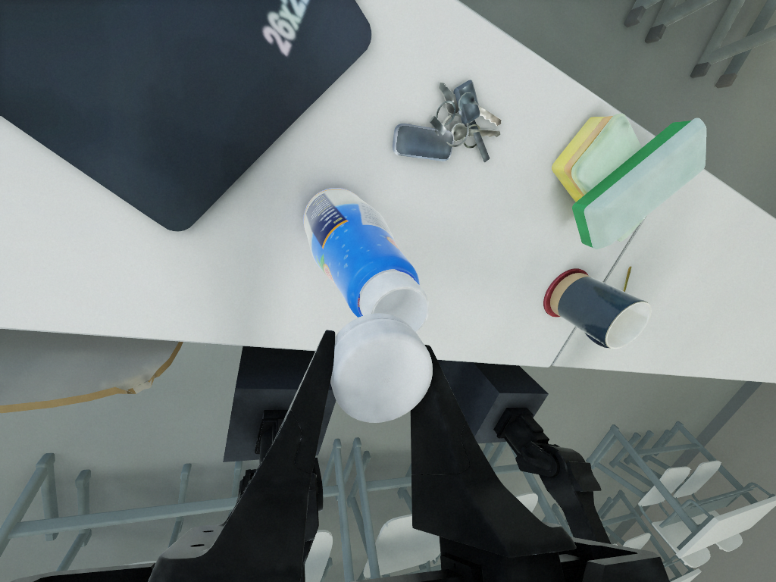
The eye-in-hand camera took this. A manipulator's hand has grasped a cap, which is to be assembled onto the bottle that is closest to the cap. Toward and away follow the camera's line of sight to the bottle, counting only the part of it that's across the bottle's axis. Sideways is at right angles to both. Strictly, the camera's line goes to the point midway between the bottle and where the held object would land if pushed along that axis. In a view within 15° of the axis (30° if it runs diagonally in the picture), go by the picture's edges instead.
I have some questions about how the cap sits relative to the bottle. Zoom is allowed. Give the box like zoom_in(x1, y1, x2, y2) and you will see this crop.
zoom_in(260, 230, 490, 460)
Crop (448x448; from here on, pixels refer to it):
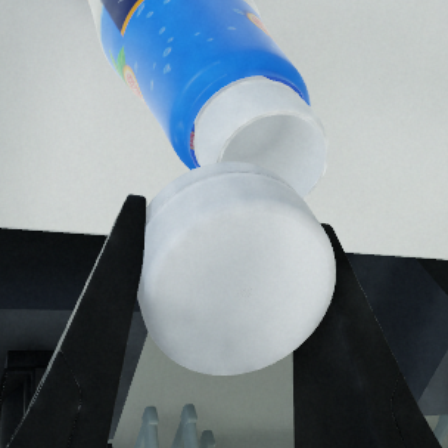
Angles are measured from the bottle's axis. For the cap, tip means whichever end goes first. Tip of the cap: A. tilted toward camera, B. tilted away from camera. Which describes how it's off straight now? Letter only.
B
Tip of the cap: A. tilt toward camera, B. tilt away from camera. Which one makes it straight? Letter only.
A
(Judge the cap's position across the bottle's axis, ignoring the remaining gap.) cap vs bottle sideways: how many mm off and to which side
20.0 mm, left
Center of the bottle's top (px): [272, 164]
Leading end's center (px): [222, 243]
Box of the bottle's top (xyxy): [212, 107, 329, 216]
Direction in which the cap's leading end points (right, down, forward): [-0.27, -0.29, 0.92]
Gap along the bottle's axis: 19.9 mm
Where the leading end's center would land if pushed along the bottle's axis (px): [201, 195]
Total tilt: 10°
